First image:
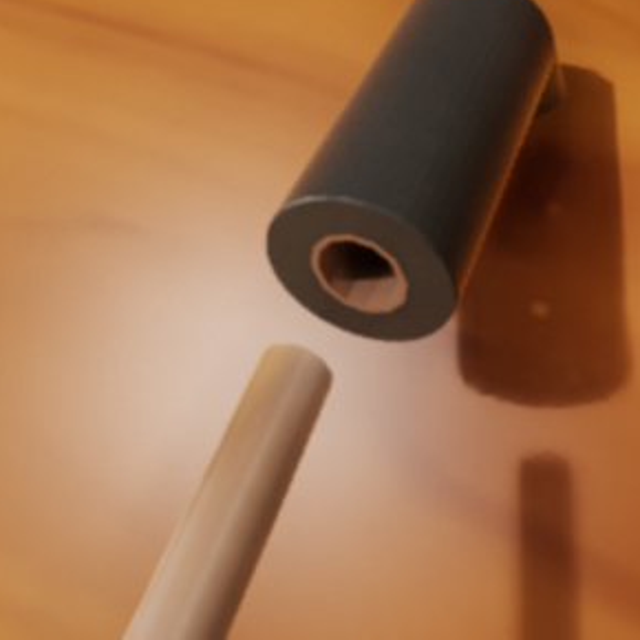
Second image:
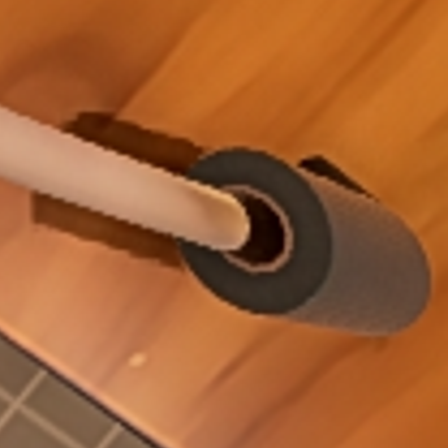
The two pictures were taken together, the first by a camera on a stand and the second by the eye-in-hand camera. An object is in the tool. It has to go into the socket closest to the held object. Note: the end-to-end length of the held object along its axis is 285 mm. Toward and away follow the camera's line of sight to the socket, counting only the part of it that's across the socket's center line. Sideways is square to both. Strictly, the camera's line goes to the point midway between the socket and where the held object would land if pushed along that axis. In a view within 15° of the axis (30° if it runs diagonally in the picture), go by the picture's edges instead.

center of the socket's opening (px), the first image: (358,274)
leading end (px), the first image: (299,364)
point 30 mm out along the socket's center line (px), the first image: (252,484)
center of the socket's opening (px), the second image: (247,227)
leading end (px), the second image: (221,220)
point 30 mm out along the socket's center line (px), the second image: (171,203)
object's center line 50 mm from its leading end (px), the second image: (46,162)
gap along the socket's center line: 16 mm
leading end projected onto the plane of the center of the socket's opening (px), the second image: (260,233)
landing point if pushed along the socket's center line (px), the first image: (352,263)

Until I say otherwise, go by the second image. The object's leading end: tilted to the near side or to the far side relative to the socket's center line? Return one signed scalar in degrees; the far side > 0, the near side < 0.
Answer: -3.7

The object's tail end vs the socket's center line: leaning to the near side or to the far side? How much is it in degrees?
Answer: far side, 3.7°

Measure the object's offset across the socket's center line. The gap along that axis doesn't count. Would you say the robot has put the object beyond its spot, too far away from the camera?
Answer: No

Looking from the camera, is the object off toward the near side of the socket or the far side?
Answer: Near side

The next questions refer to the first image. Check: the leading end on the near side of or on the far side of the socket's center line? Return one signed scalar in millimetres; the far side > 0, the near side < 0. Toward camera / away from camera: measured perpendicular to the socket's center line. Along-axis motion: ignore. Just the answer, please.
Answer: -2

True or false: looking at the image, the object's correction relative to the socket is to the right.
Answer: True

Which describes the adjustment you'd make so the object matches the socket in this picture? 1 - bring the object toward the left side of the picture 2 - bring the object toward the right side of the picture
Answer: 2
